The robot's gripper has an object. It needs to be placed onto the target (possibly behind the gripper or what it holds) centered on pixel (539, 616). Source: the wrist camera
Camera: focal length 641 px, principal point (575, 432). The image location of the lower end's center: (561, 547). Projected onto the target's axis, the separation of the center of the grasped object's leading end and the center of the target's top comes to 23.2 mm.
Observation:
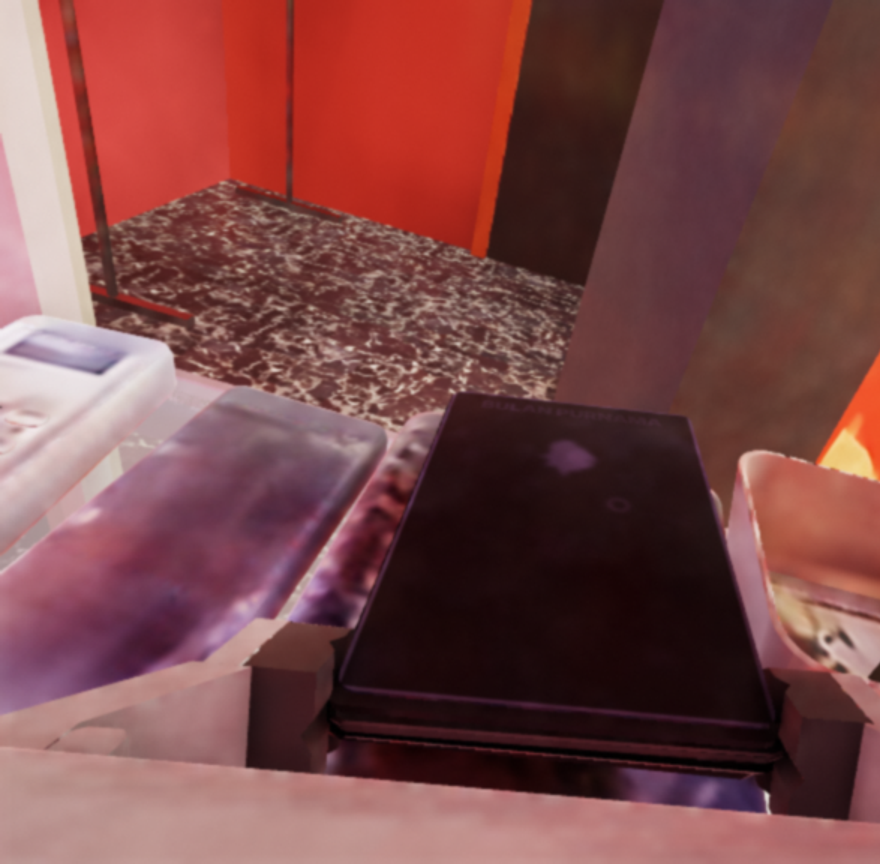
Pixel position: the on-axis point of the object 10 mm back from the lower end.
(566, 509)
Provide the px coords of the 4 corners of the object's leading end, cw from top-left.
(444, 419), (685, 445), (774, 781), (314, 744)
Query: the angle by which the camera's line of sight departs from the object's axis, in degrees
50°
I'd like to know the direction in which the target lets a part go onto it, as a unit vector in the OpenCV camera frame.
[-0.25, 0.80, 0.55]
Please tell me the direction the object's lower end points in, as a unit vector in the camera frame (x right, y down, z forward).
[-0.11, 0.86, 0.49]
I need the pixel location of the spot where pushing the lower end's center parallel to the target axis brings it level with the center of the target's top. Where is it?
(537, 618)
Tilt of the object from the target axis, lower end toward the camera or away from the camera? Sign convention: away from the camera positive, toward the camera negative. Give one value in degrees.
-3
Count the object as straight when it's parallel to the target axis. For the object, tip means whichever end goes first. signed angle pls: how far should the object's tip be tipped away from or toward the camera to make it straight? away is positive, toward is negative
+3°
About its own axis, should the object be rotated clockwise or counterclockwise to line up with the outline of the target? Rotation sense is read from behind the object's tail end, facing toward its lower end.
Clockwise
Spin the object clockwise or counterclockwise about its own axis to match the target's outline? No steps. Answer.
Clockwise
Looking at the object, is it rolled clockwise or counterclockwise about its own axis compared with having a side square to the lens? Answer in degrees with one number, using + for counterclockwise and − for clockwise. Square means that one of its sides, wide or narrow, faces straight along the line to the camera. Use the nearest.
+3
